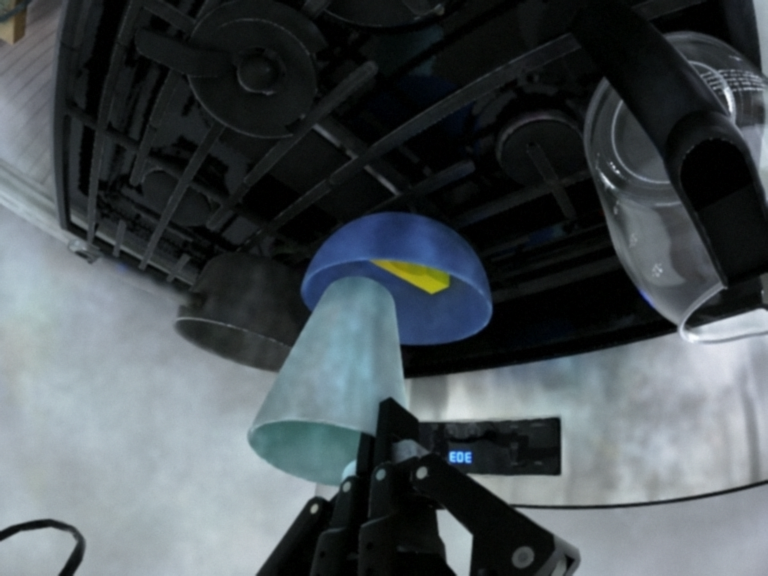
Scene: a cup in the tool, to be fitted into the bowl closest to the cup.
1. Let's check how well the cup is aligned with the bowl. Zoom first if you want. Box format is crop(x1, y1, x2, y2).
crop(130, 100, 600, 570)
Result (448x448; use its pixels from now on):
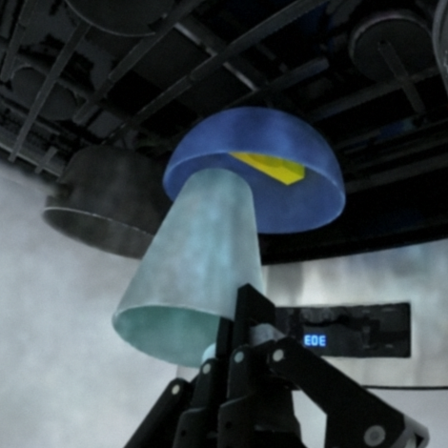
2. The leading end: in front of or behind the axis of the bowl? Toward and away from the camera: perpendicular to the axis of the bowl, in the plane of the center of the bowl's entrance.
in front
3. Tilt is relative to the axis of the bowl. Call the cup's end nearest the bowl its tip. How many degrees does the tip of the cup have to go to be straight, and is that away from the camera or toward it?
24°, toward the camera
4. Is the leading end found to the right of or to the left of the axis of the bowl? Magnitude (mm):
left, 30.3 mm
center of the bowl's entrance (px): (252, 201)
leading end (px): (218, 194)
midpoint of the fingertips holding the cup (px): (249, 299)
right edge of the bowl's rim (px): (337, 214)
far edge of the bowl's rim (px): (244, 230)
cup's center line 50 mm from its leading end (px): (208, 241)
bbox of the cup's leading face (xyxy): [185, 167, 251, 218]
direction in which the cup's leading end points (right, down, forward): [0.08, -0.61, 0.79]
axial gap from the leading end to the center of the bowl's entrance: 13.8 mm
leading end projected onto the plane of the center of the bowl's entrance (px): (220, 179)
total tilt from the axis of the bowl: 24°
